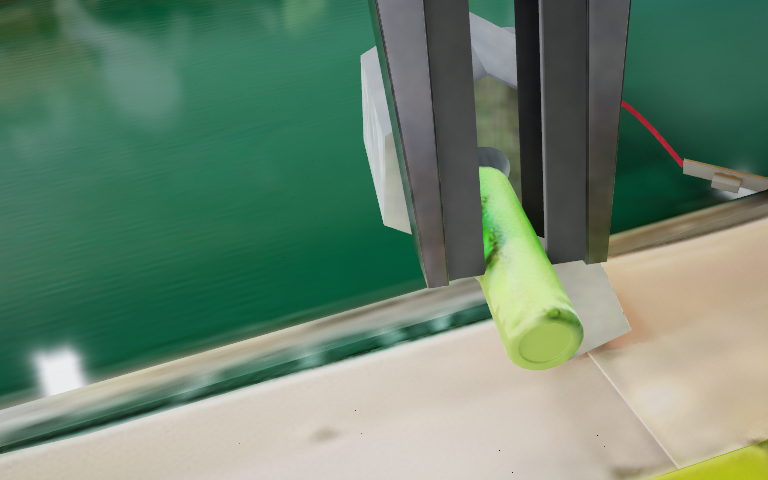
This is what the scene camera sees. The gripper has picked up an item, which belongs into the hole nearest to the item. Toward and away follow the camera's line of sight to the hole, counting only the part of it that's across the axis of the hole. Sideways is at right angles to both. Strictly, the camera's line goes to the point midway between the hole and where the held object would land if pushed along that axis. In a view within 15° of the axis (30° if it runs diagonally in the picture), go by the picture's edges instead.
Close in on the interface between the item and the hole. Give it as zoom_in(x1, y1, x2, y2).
zoom_in(310, 40, 590, 320)
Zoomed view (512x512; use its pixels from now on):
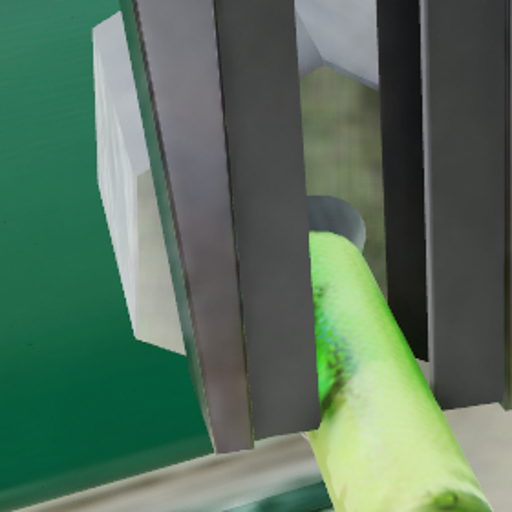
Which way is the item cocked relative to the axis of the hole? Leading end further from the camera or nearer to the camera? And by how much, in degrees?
4 degrees further
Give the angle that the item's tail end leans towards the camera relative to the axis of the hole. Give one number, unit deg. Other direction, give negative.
4
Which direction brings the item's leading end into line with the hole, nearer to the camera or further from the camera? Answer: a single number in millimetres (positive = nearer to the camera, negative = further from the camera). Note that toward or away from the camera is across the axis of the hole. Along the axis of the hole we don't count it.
4
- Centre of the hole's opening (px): [308, 244]
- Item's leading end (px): [309, 277]
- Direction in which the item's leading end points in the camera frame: [-0.13, -0.59, 0.80]
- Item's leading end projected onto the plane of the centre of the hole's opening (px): [306, 270]
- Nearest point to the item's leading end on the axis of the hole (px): [311, 252]
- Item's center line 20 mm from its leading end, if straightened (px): [350, 376]
